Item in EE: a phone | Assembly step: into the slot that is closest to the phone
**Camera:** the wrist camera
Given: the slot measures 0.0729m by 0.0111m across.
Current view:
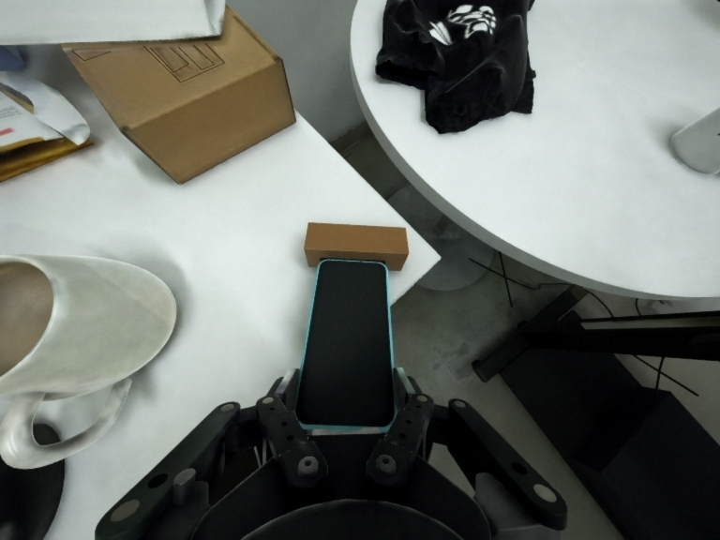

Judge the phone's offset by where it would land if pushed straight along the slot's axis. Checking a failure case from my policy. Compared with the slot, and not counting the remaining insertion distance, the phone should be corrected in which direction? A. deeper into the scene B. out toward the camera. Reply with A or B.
A
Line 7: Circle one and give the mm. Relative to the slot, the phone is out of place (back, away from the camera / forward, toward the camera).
Forward, toward the camera, 11 mm
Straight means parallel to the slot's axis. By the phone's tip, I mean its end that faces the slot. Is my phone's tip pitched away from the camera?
Yes.
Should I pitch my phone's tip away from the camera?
No.
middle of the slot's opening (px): (352, 261)
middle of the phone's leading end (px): (353, 262)
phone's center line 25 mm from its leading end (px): (352, 282)
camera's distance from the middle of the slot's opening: 24.3 cm
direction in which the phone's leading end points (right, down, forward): [0.02, -0.81, 0.59]
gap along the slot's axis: 7 mm
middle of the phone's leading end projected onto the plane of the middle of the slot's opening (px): (353, 256)
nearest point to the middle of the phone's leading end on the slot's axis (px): (352, 267)
